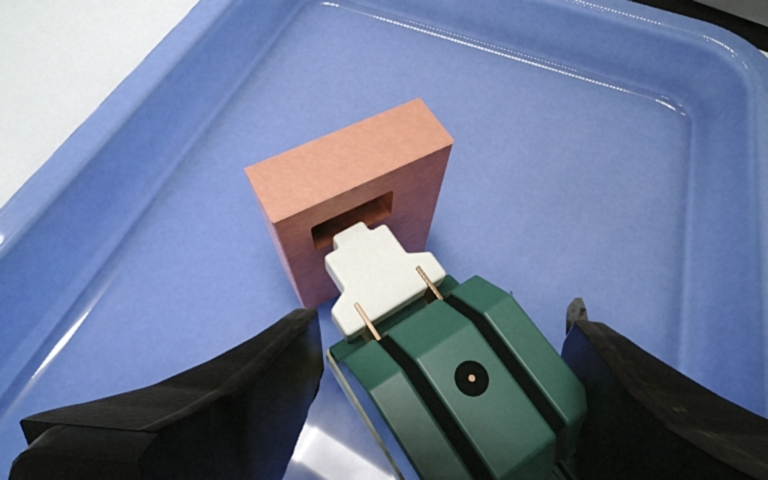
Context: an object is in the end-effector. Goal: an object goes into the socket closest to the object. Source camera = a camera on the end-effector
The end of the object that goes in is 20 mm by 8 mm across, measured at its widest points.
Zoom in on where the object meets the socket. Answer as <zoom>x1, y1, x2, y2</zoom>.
<zoom>180, 70, 590, 480</zoom>
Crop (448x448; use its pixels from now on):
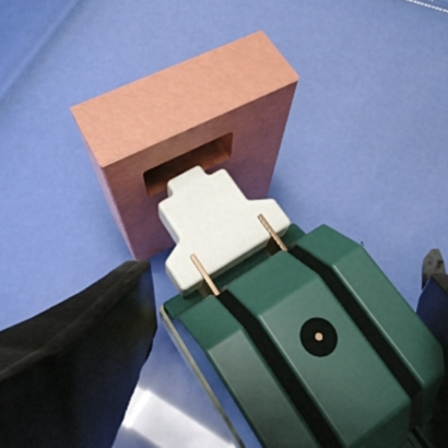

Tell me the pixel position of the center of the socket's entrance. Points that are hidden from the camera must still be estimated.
(189, 164)

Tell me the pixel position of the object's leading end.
(182, 179)

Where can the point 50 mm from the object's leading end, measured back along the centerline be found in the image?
(296, 346)

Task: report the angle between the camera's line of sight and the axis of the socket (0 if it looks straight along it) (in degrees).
63.3°

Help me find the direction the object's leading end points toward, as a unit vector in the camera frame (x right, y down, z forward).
[-0.55, -0.77, 0.32]

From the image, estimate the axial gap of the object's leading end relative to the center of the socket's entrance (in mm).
2.5 mm

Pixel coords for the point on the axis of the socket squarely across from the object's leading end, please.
(194, 172)

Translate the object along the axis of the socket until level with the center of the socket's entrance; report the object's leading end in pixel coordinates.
(178, 172)

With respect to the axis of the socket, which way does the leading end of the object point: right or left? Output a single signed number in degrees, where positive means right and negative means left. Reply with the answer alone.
-3.2

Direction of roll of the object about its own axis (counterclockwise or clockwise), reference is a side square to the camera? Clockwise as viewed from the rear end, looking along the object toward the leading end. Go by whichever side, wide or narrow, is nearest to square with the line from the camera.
Clockwise

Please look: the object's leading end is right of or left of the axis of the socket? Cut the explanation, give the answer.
Left

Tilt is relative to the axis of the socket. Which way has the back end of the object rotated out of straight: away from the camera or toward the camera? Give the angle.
Away from the camera, 3.4°

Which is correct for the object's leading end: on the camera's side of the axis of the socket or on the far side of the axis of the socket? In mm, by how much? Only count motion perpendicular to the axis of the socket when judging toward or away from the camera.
Far side, 0.3 mm
